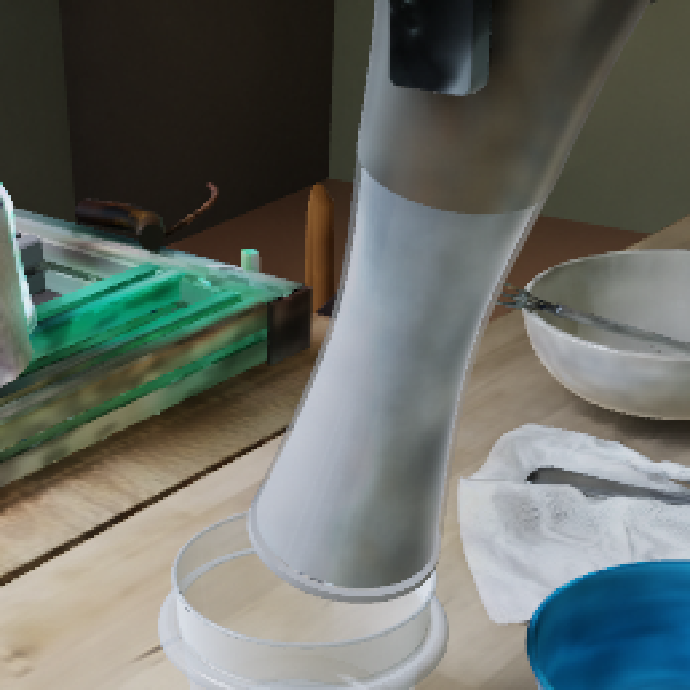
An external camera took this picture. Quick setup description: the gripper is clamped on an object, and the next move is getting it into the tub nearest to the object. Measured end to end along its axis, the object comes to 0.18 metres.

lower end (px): (342, 535)
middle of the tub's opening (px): (302, 570)
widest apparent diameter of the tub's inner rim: 255 px
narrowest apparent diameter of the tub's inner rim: 133 px
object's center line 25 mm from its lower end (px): (360, 476)
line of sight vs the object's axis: 48°
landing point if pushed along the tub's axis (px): (341, 564)
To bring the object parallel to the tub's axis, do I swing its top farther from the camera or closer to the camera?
farther
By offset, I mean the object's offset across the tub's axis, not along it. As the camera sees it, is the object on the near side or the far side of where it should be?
the far side
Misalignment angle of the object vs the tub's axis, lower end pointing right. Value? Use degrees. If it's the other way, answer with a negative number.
-10
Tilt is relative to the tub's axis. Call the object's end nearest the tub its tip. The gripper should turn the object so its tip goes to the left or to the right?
So the tip goes to the right.
